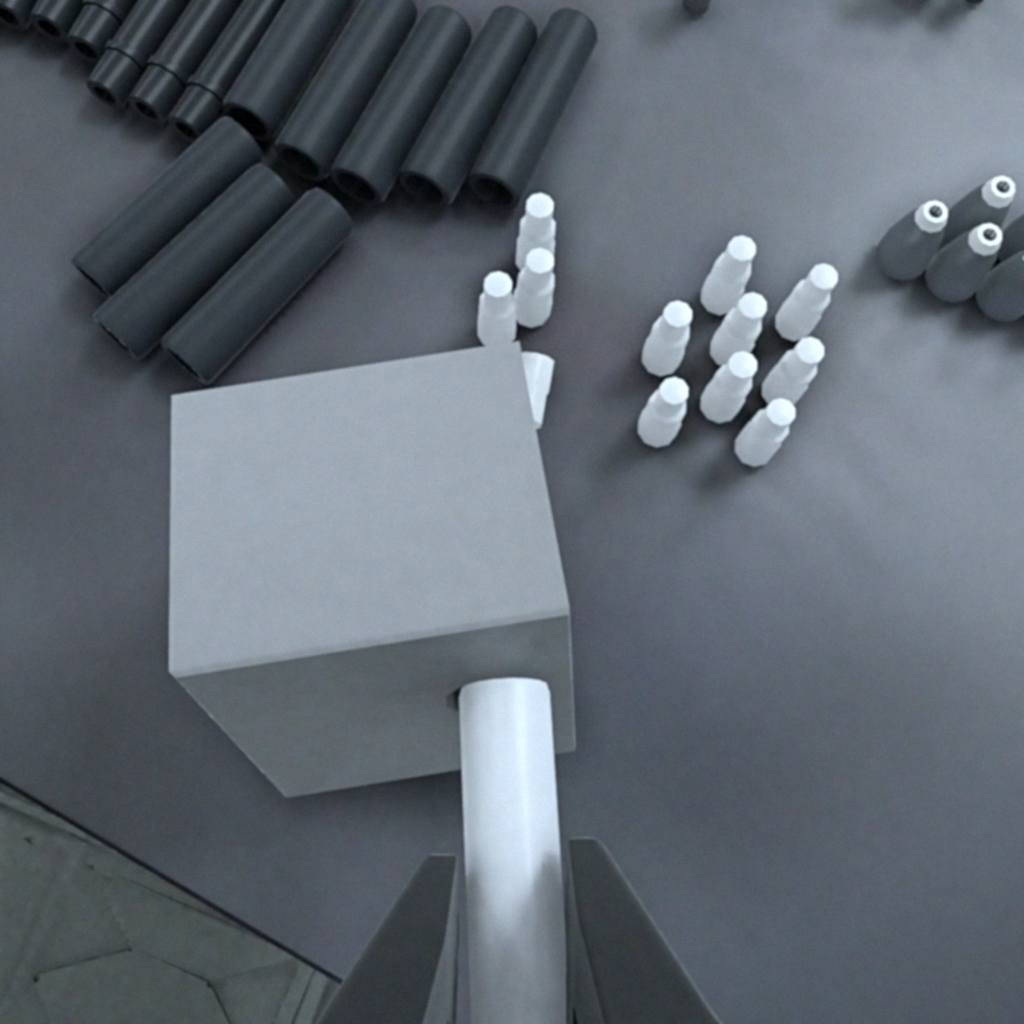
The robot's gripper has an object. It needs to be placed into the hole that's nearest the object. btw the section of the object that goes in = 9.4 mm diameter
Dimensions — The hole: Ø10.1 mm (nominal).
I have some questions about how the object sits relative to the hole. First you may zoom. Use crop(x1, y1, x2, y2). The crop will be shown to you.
crop(230, 394, 860, 1024)
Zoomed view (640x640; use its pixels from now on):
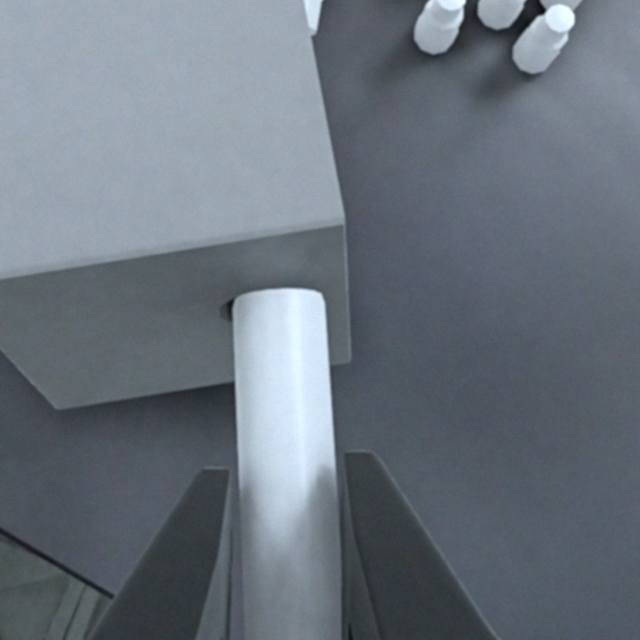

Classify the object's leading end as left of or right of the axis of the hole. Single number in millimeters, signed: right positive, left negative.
+1.8

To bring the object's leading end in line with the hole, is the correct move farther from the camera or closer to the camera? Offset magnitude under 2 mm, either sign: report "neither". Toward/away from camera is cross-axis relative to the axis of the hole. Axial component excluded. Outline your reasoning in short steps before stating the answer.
Leading end at (278,297), hole at (263,307)
Gap along the axis ≈ 2.6 mm
Pushed straight in, it lands at (275,274)
Its miss has a component of 30.7 px closer to the camera
Scale that way ≈ 3.34 px/mm
Offset = 30.7 / 3.34 = 9.2 mm
Final answer: Farther

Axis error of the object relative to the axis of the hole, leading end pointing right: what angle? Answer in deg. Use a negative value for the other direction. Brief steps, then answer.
Leading end at (278,297)
20 mm back along its center line: (288,501)
If it were straight, that would be at (308,495)
The difference has a component of 20.2 px left
At about 10.41 px/mm, that's 20.2 / 10.41 = 1.9 mm
Its rear end leans asin(1.9 / 20) = 5° that way, so its leading end points right
Final answer: +5

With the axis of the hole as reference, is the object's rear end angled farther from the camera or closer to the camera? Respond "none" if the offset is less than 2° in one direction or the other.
Farther
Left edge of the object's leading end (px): (232,300)
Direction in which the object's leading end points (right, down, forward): [-0.05, -0.94, 0.35]
